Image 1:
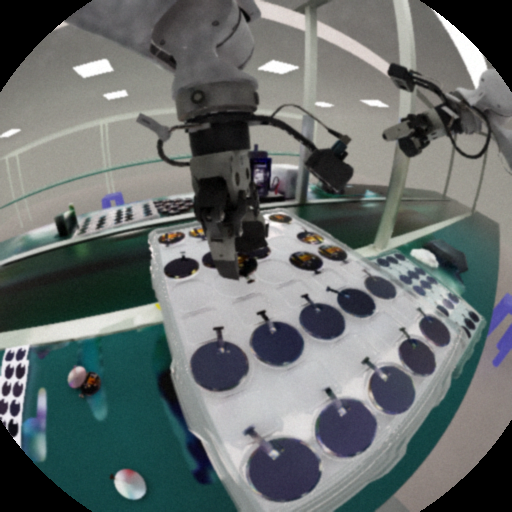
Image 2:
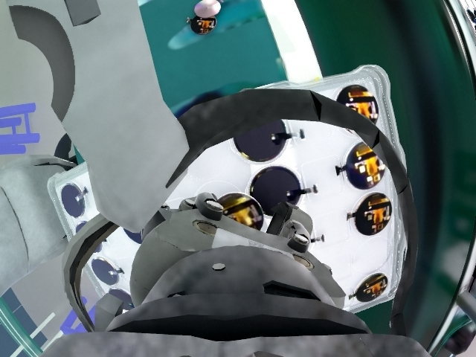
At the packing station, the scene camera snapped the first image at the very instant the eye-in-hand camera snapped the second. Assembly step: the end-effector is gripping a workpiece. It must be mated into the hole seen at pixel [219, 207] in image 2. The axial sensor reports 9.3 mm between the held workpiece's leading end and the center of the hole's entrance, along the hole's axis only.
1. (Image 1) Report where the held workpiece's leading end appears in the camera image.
[237, 265]
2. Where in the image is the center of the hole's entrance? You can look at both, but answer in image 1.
[235, 281]
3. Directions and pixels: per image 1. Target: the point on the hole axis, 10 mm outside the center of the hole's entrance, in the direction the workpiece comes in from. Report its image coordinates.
[234, 274]
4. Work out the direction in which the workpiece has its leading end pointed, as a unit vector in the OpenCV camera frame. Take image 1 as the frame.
[-0.06, 0.84, 0.54]
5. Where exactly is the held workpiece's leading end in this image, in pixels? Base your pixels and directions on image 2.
[236, 217]
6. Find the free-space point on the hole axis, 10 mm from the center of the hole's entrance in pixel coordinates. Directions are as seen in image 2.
[217, 211]
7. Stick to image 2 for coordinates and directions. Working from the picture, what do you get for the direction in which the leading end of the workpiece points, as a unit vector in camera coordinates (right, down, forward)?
[0.11, -0.23, 0.97]
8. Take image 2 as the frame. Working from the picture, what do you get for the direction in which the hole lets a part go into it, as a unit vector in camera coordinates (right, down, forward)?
[0.08, -0.21, 0.97]
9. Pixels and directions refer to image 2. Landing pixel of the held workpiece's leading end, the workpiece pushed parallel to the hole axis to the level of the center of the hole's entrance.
[237, 213]
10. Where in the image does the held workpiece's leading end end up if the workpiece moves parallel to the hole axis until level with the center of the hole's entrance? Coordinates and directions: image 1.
[237, 272]
